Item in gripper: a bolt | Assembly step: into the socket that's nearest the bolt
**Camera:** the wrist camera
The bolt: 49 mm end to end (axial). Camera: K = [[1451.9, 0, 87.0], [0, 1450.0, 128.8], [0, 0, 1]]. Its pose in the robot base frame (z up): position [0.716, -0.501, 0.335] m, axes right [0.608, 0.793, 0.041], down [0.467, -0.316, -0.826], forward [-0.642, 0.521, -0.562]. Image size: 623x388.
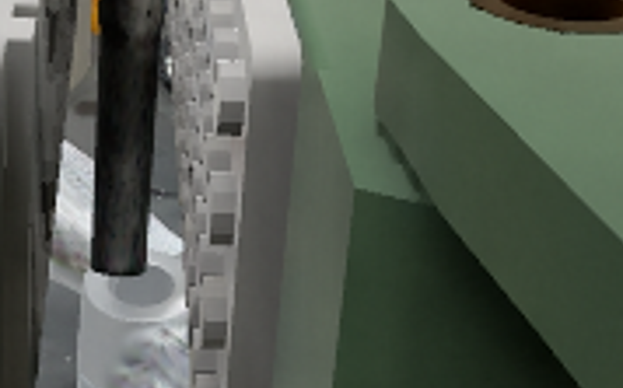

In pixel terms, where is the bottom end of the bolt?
(118, 271)

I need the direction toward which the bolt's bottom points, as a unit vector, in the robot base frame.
[0.06, -0.03, -1.00]

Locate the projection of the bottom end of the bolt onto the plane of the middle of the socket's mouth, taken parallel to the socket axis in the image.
(116, 299)

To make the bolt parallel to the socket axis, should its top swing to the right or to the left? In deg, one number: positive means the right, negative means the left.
1

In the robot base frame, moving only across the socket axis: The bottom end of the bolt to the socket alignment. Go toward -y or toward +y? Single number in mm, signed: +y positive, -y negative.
4

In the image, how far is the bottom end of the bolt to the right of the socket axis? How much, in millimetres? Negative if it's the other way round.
-2

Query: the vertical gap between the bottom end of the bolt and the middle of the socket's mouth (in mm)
4 mm

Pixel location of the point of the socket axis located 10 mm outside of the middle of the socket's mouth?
(147, 203)

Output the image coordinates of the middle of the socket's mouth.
(141, 283)

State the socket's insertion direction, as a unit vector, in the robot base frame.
[0.00, 0.00, -1.00]

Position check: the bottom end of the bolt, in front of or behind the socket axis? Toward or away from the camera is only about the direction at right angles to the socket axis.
in front

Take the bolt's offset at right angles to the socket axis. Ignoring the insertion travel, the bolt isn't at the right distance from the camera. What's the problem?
It's too close to the camera.

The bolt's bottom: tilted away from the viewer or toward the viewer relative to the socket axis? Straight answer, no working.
toward

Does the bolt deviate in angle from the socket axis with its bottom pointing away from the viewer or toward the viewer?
toward
